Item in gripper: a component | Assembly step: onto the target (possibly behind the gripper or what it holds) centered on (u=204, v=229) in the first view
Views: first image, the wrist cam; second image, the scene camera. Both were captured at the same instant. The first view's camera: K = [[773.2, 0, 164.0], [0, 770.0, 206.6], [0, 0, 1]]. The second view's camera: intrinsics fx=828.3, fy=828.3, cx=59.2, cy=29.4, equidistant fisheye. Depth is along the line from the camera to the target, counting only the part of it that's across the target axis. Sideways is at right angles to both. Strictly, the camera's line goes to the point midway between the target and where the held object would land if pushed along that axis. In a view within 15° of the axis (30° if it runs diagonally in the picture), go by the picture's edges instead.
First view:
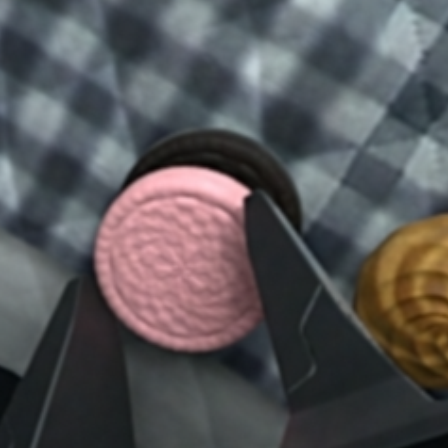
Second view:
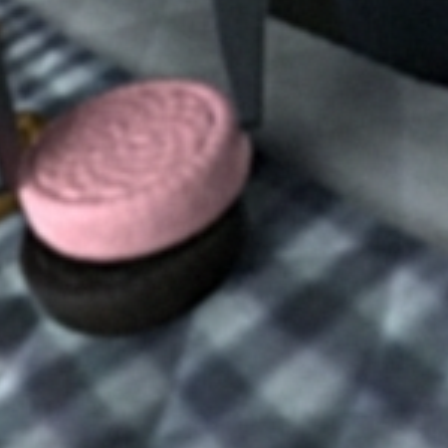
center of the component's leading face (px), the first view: (192, 252)
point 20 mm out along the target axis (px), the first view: (189, 259)
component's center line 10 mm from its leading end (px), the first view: (182, 270)
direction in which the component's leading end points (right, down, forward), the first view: [0.24, -0.32, 0.92]
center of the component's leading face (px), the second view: (140, 184)
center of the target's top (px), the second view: (121, 211)
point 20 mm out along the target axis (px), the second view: (75, 120)
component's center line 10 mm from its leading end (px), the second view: (123, 137)
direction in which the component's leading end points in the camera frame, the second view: [0.34, 0.87, 0.36]
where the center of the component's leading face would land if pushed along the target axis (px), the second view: (145, 193)
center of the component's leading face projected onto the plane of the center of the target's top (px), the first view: (193, 249)
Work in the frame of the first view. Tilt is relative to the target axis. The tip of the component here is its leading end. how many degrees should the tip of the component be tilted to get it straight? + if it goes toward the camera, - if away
-3.9°
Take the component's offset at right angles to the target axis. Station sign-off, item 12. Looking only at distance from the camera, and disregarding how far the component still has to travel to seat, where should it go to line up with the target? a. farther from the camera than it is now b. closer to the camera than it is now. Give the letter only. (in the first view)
b
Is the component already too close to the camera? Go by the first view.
No
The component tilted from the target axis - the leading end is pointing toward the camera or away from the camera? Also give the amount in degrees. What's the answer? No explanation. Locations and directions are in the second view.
0.0°
